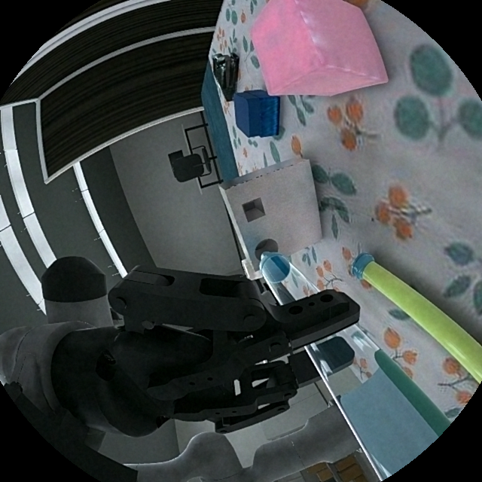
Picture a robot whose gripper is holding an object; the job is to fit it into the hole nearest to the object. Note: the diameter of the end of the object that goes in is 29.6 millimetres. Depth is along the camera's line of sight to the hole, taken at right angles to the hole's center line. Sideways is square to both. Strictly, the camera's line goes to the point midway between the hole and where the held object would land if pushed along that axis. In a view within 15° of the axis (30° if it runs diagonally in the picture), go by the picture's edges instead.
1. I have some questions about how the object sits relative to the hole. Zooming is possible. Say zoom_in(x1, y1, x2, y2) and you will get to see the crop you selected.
zoom_in(220, 210, 330, 320)
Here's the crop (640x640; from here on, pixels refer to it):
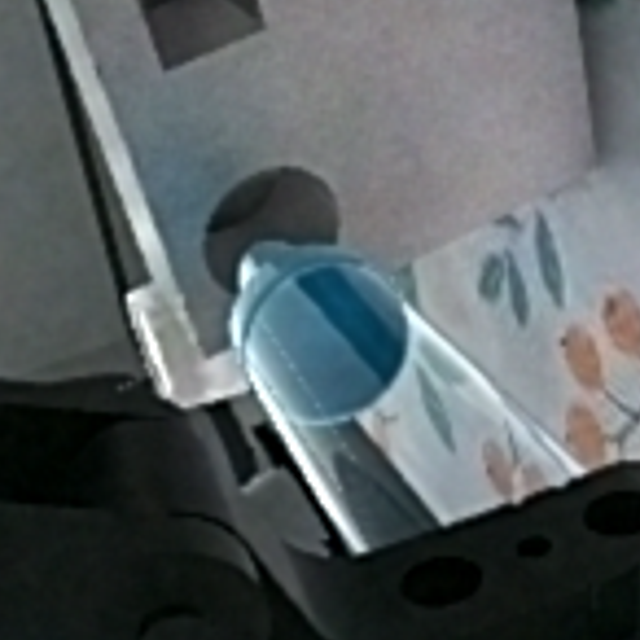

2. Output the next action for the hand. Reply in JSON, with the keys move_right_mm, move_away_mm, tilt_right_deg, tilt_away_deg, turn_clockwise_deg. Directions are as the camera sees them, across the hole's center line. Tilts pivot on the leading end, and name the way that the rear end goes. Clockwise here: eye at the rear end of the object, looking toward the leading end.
{"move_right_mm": 5.5, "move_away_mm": -4.3, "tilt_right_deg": 0, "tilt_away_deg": 15, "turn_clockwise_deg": 0}
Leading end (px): (267, 268)
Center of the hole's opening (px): (273, 235)
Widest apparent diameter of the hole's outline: 148 px
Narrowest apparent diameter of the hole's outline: 119 px
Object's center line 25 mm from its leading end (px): (298, 306)
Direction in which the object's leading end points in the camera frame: [-0.12, -0.22, 0.97]
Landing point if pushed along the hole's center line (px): (264, 264)
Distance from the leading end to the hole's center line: 7 mm
